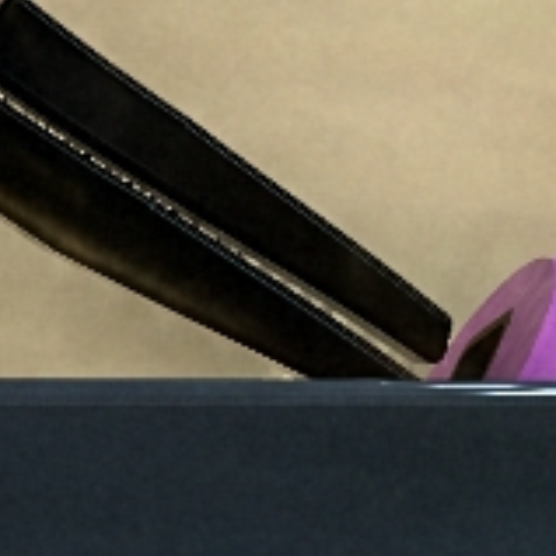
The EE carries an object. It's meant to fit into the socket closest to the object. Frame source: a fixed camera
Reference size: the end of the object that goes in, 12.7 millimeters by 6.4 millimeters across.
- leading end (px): (429, 383)
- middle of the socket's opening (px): (454, 403)
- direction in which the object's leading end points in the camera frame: [0.82, 0.55, 0.16]
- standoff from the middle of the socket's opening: 2 mm
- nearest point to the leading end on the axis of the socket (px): (433, 389)
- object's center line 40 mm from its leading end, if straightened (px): (16, 114)
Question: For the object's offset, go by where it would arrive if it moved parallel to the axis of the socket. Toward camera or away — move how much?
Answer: 2 mm toward the camera.
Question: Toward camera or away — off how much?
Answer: 2 mm away from the camera.
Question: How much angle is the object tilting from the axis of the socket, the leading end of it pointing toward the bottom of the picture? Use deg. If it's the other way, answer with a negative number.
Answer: 1
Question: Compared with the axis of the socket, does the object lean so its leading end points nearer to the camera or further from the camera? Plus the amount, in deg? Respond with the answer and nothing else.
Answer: further, 1°
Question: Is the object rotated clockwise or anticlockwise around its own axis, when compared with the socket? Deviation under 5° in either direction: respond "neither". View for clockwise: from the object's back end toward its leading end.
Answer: clockwise
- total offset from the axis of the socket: 2 mm
